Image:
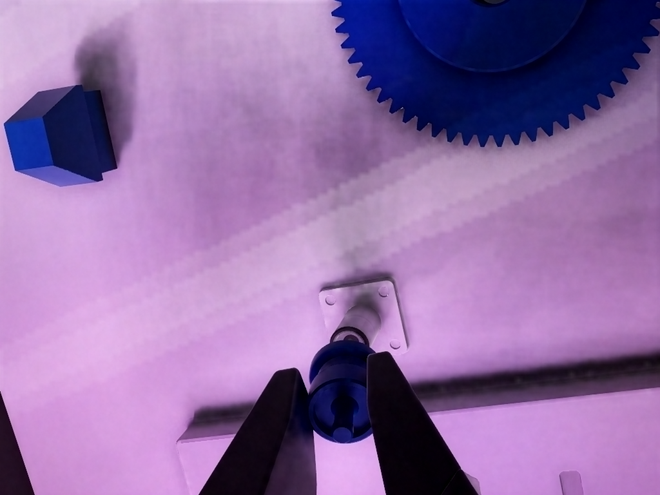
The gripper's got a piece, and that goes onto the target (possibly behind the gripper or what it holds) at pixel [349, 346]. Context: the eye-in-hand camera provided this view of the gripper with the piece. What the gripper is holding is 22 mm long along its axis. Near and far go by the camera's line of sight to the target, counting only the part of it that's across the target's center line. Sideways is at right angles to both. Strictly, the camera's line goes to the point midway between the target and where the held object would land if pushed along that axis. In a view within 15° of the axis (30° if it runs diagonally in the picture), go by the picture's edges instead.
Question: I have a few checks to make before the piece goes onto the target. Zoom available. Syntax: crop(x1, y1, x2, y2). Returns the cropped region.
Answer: crop(280, 315, 460, 495)
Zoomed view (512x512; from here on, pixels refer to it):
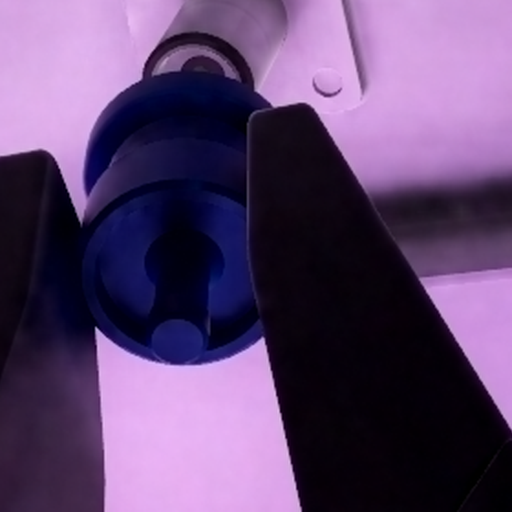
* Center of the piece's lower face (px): [191, 160]
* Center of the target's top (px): [196, 89]
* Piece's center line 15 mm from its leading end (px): [183, 276]
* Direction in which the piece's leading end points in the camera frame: [0.06, -0.34, 0.94]
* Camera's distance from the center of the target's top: 16.1 cm
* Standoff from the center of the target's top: 8 mm
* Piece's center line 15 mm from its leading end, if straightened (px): [141, 254]

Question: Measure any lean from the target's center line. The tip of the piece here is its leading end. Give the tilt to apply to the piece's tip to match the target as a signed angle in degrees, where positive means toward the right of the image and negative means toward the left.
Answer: +11°

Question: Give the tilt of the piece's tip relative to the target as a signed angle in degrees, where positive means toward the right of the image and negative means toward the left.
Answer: -11°

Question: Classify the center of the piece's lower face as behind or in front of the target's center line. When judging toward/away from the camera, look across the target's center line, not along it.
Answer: Behind

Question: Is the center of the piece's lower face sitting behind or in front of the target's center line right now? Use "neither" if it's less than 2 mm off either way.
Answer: neither

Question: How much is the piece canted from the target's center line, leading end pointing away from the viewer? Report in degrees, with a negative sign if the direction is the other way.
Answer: 0
